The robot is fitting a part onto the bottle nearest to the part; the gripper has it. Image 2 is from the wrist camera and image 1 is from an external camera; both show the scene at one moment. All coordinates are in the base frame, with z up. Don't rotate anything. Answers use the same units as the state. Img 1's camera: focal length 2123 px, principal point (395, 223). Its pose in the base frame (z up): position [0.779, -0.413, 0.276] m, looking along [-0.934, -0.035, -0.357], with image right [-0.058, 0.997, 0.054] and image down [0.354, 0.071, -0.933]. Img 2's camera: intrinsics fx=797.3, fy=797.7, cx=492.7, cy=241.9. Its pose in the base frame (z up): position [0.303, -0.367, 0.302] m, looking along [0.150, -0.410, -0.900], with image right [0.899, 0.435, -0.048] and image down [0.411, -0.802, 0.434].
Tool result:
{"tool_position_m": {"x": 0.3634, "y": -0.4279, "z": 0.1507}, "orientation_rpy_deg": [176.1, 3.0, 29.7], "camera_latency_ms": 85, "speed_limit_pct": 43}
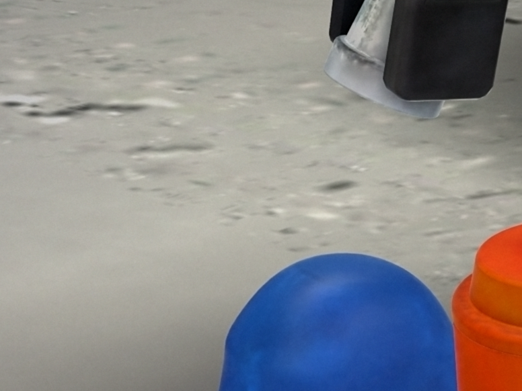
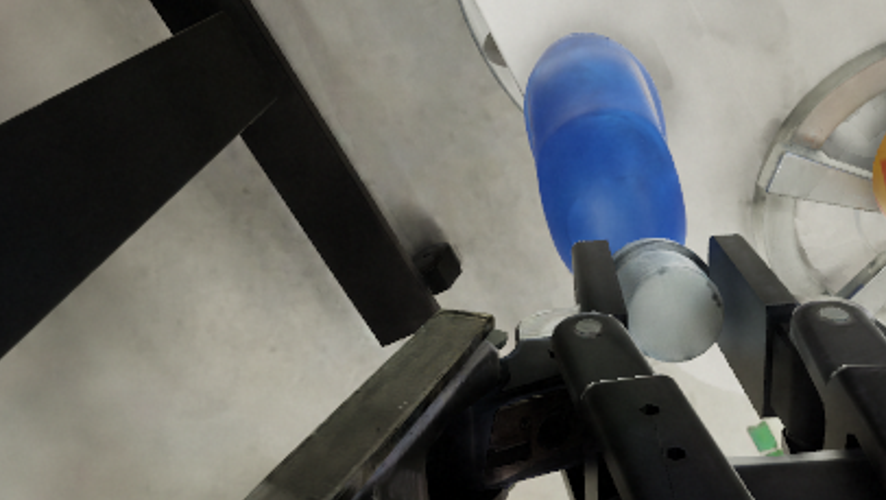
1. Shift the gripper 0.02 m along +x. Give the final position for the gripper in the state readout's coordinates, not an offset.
{"x": 0.3834, "y": -0.4279, "z": 0.1507}

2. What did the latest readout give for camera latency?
85 ms
